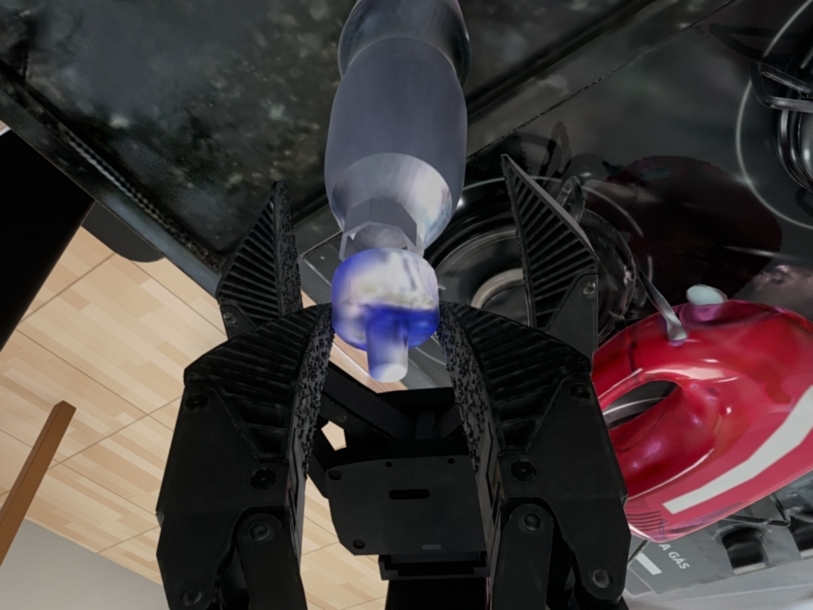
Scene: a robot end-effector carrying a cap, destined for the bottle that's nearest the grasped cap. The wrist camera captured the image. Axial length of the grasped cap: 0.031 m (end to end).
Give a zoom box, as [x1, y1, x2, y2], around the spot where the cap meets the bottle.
[260, 90, 550, 380]
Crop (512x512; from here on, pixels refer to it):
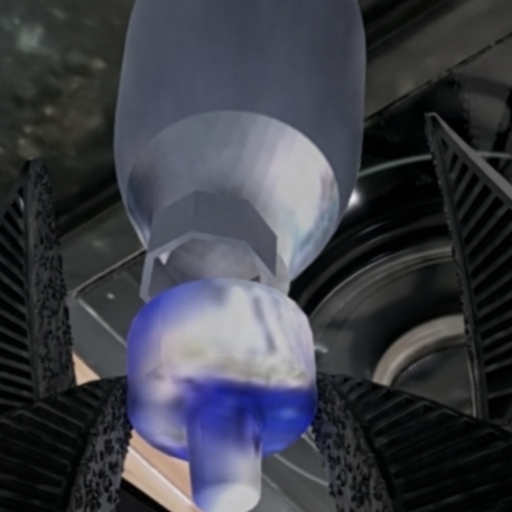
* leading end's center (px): (219, 339)
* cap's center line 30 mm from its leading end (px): (226, 494)
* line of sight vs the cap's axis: 49°
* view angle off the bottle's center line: 39°
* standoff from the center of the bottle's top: 20.4 mm
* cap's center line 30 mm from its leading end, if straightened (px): (207, 476)
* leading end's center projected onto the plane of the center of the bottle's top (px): (226, 262)
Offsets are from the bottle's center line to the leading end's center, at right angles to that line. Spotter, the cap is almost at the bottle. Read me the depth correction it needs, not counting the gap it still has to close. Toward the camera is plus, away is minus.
-6.0 mm
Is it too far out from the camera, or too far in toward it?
Too far in toward the camera, 6.0 mm.
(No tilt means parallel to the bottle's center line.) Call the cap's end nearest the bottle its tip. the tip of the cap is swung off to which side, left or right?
left
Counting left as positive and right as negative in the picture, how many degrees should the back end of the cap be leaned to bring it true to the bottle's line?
6°
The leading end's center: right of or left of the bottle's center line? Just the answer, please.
right
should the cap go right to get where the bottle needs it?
no
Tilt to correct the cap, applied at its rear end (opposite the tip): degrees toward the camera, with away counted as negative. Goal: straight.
8°
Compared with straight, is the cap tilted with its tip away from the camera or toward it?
It's tilted with its tip toward the camera.
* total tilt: 10°
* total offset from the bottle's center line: 6.7 mm
